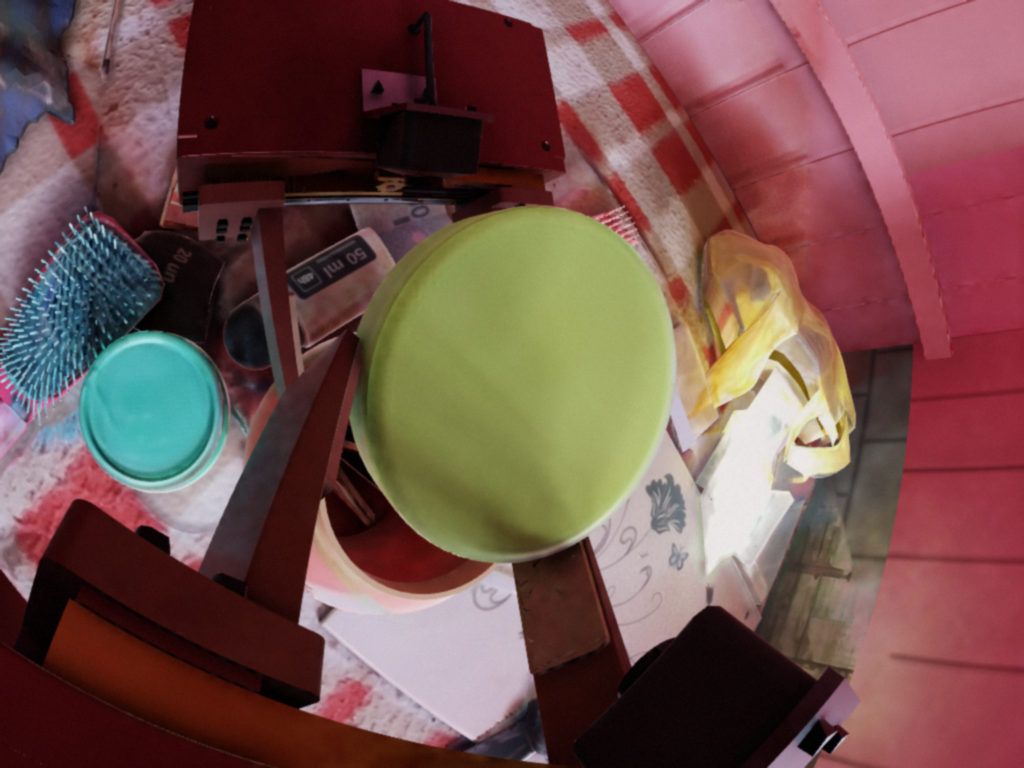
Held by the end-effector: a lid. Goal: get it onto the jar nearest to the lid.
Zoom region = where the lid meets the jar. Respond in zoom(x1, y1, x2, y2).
zoom(130, 80, 760, 710)
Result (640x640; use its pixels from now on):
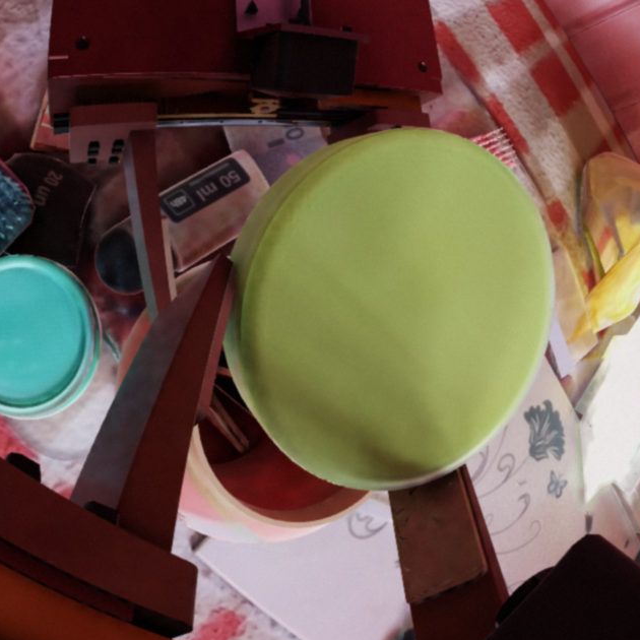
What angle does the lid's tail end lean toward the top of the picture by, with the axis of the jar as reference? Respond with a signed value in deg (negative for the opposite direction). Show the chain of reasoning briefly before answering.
Leading end at (392, 308)
10 mm back along its center line: (414, 316)
If it were straight, that would be at (417, 304)
The difference has a component of 11.8 px toward the bottom of the picture
At about 4.34 px/mm, that's 11.8 / 4.34 = 2.7 mm
Its tail end leans asin(2.7 / 10) = 16° that way, so its leading end points toward the top of the picture
Final answer: -16
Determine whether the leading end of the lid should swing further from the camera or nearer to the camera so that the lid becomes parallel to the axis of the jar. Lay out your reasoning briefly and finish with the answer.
Leading end at (392, 308)
10 mm back along its center line: (414, 316)
If it were straight, that would be at (417, 304)
The difference has a component of 1.6 px nearer to the camera
At about 3.49 px/mm, that's 1.6 / 3.49 = 0.5 mm
Its tail end leans asin(0.5 / 10) = 3° that way, so its leading end points further from the camera
Final answer: nearer
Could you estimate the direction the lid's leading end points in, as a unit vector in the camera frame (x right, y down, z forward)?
[-0.50, -0.19, 0.85]
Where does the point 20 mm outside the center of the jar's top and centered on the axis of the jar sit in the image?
(340, 418)
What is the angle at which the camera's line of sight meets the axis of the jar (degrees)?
26°
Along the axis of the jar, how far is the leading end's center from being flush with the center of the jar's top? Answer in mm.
46.5 mm
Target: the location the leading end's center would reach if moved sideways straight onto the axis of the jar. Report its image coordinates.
(392, 429)
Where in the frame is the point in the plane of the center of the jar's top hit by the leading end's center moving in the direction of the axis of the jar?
(310, 320)
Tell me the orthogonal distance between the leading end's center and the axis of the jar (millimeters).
29.8 mm
